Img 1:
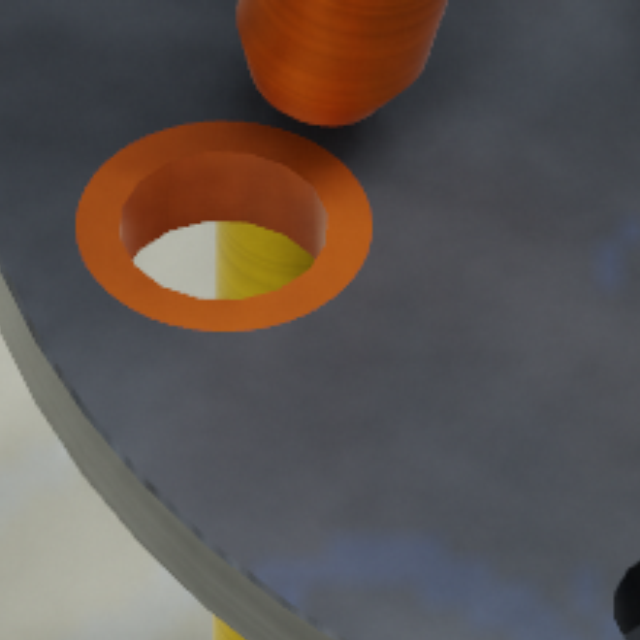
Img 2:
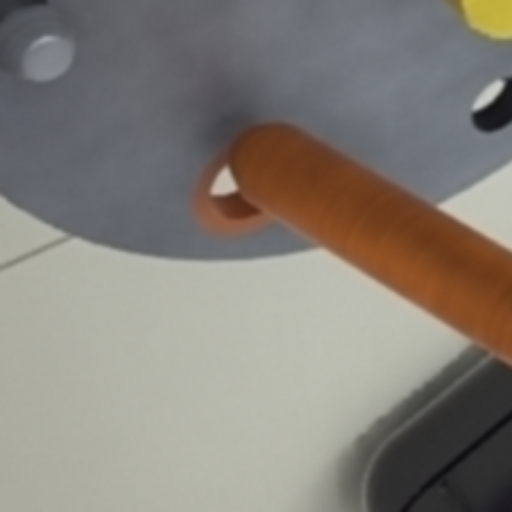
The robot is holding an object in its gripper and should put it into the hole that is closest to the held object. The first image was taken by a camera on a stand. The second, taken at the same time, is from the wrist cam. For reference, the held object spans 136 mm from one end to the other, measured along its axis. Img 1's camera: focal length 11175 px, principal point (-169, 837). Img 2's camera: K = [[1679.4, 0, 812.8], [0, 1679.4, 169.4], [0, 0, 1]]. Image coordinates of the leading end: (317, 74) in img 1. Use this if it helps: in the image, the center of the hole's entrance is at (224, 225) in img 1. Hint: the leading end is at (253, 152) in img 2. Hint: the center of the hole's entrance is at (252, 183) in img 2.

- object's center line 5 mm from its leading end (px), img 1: (336, 18)
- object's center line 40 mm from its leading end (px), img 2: (463, 278)
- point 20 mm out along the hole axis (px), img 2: (327, 267)
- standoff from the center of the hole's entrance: 4.5 mm
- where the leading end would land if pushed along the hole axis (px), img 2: (237, 133)
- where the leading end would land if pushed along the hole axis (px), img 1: (316, 126)
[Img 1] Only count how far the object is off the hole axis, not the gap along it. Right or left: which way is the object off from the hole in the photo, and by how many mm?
Right, 5.5 mm
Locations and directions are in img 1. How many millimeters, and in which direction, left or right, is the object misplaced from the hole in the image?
5.5 mm, right
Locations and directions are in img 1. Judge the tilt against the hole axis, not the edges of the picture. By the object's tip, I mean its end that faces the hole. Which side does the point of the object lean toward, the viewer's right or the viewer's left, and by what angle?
The viewer's left, 12.7°
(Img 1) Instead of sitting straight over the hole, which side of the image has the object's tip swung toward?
Left
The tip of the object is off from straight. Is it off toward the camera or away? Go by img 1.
away
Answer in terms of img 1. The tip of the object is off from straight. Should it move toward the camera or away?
toward
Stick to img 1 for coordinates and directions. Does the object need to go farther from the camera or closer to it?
Closer to the camera, by 8.6 mm.
